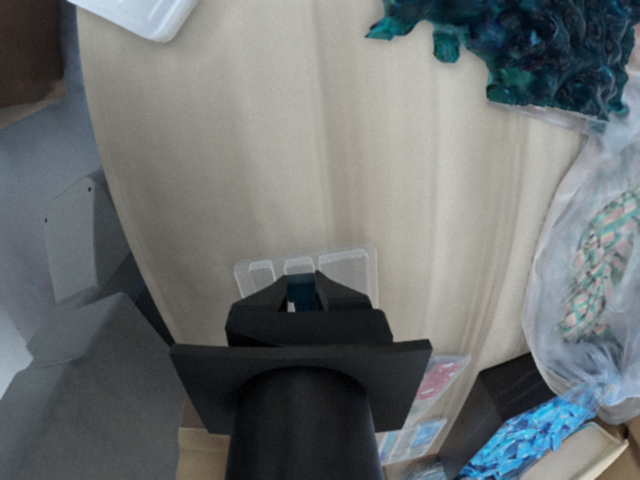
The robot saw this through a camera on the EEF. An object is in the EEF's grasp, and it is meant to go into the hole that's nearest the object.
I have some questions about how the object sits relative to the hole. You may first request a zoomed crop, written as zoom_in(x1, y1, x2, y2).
zoom_in(260, 220, 360, 320)
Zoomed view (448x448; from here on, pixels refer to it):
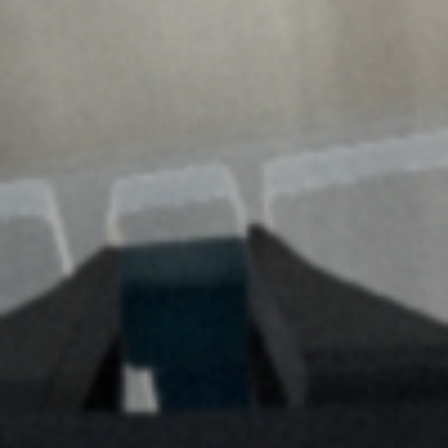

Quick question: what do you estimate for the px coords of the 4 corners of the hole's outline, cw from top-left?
[102, 216], [241, 193], [260, 309], [129, 330]

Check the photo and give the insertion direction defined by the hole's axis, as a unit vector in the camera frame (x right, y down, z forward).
[-0.11, -0.46, 0.88]

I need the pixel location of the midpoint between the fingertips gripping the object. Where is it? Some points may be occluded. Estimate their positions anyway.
[184, 269]

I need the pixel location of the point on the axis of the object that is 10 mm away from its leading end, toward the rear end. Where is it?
[188, 327]

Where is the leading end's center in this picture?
[182, 281]

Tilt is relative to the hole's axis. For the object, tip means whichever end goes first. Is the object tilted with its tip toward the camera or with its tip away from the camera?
It's tilted 9° with its tip toward the camera.

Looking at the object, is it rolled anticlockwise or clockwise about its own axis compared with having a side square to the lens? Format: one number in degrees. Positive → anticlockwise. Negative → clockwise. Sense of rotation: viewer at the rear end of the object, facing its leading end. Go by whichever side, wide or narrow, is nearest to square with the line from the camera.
-1

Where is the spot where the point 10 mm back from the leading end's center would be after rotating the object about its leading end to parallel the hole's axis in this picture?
[186, 320]

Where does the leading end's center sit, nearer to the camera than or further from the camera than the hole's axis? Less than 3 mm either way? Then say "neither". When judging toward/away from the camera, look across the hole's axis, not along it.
neither

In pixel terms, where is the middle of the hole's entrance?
[183, 264]

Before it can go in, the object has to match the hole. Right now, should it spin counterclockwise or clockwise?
counterclockwise

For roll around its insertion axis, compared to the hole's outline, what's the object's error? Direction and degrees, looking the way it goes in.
Clockwise 6°

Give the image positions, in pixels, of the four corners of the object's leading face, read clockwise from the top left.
[112, 239], [245, 228], [248, 320], [124, 331]

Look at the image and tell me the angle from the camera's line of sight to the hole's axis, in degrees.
35

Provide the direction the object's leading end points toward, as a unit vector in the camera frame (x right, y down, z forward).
[-0.12, -0.59, 0.80]

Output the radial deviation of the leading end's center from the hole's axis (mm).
2.3
